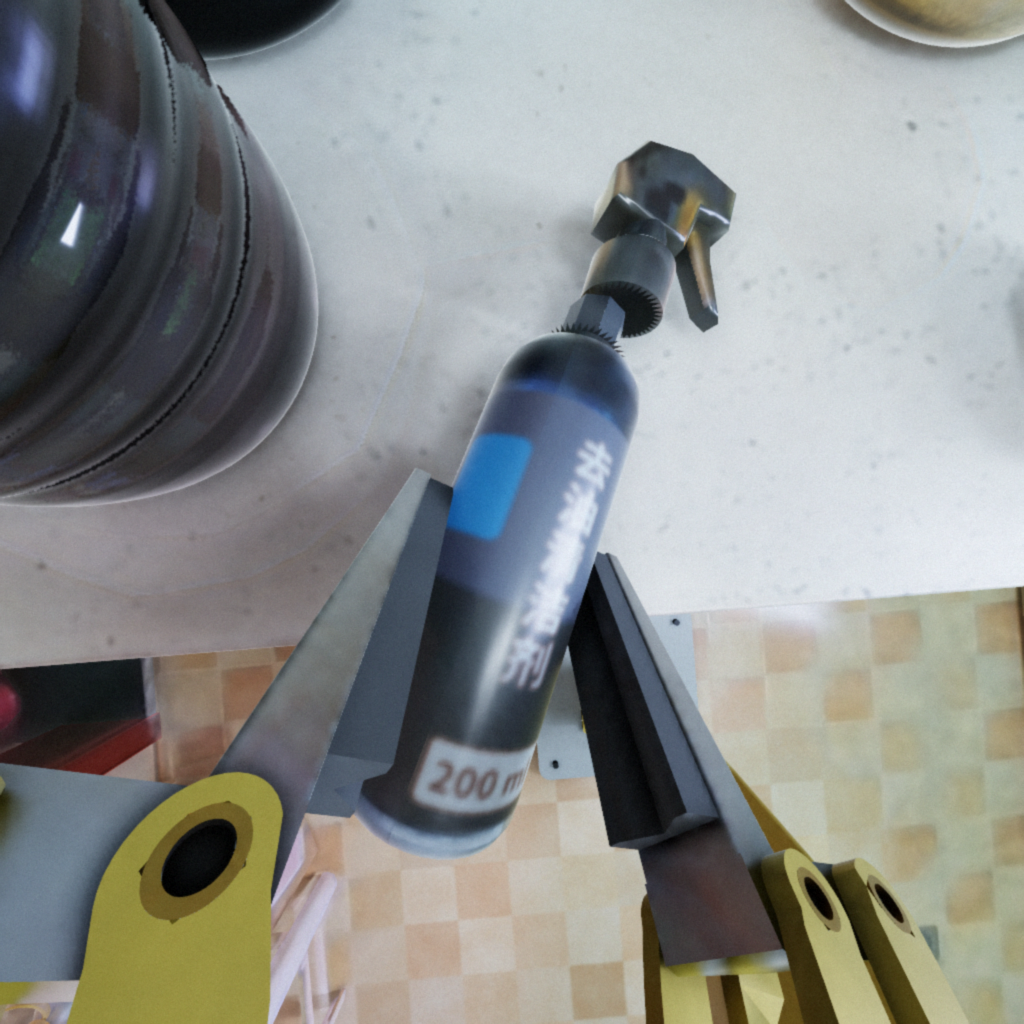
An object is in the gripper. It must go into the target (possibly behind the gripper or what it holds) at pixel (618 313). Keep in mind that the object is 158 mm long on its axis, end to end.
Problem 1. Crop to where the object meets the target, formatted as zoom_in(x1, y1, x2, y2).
zoom_in(470, 240, 740, 510)
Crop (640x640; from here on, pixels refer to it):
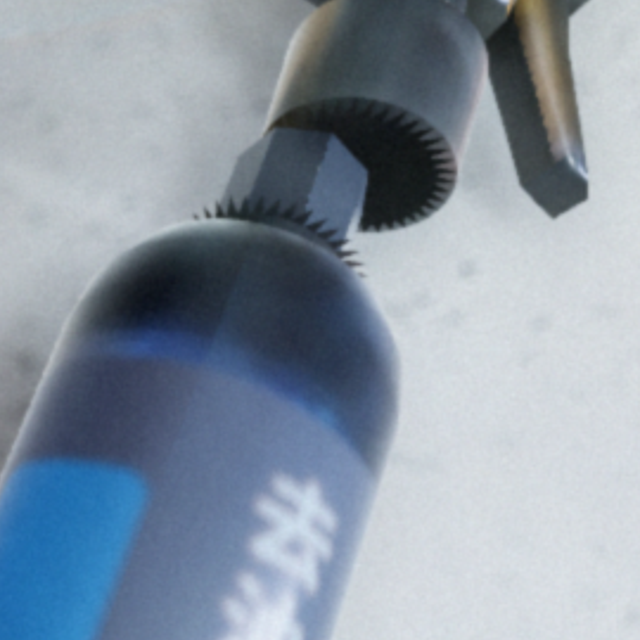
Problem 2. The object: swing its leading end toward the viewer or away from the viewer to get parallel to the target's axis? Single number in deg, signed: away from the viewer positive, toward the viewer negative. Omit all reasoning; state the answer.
-9.9
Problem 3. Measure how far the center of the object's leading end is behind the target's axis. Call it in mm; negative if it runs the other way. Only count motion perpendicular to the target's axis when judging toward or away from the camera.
0
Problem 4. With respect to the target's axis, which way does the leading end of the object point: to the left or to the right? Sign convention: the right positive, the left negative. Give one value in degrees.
2.6
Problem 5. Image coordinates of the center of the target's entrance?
(352, 174)
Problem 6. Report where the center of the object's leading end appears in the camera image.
(300, 185)
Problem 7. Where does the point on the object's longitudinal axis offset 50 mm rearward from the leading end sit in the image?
(193, 475)
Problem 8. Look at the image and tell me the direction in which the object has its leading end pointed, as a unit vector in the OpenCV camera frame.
[0.35, -0.92, 0.17]
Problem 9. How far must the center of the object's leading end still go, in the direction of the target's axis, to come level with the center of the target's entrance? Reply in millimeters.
3 mm
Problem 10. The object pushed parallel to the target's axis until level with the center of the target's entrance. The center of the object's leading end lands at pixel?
(306, 165)
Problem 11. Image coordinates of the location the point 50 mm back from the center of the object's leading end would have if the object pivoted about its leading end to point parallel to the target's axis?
(205, 499)
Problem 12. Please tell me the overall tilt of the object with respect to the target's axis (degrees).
10.3°
